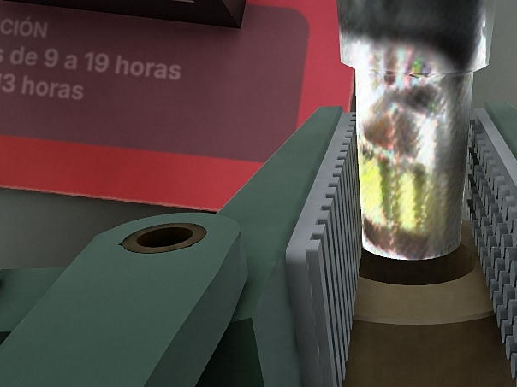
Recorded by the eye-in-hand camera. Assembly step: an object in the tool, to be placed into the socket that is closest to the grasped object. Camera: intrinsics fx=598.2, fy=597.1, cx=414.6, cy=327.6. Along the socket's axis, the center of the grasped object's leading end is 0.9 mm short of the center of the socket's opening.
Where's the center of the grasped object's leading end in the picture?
(409, 239)

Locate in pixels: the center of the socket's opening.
(406, 255)

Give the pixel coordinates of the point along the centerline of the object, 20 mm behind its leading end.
(411, 137)

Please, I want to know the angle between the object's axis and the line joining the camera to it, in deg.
69

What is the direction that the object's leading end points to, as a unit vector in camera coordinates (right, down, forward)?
[-0.03, 0.87, 0.50]

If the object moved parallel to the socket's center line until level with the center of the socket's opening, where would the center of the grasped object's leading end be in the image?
(409, 243)

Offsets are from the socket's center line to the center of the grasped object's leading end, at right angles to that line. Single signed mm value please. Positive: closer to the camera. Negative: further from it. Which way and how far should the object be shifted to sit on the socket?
6.3

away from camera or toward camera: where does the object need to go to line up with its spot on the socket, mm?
toward camera, 6.3 mm

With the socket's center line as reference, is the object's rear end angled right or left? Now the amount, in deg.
1° left

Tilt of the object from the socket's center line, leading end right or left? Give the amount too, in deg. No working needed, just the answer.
1° right

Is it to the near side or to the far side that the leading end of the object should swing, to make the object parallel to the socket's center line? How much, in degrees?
1° to the near side
